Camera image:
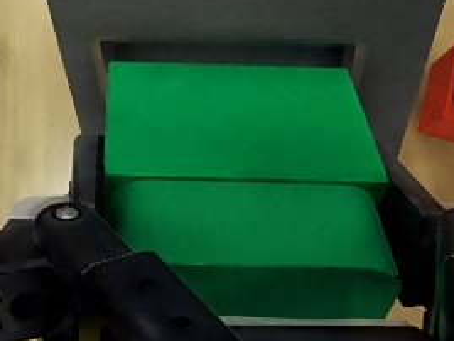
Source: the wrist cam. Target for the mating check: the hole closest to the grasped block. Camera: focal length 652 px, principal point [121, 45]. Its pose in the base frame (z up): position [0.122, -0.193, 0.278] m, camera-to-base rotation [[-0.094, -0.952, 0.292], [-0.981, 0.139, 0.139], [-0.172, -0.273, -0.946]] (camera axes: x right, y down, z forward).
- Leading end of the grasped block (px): [221, 106]
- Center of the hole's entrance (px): [223, 86]
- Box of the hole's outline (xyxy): [98, 39, 356, 130]
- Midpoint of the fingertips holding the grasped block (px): [225, 167]
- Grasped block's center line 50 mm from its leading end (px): [244, 268]
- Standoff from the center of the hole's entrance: 0.007 m
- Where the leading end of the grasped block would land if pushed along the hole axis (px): [222, 87]
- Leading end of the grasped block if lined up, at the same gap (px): [222, 105]
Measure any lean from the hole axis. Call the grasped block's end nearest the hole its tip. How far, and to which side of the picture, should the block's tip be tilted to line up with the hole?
8° to the right
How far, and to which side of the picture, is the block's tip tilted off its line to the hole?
8° to the left
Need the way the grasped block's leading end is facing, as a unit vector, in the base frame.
[0.83, 0.00, -0.56]
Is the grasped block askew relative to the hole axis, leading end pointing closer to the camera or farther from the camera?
Farther
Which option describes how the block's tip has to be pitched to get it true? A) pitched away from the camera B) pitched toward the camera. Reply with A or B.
B
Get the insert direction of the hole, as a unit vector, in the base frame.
[0.86, -0.14, -0.49]
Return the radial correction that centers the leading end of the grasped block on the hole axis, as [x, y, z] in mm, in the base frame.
[0.1, -0.4, 0.3]
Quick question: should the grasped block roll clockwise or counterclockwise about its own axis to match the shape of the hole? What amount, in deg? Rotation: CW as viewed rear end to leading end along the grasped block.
Counterclockwise, 8°
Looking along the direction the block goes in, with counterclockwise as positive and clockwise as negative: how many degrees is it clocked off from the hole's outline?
-8°
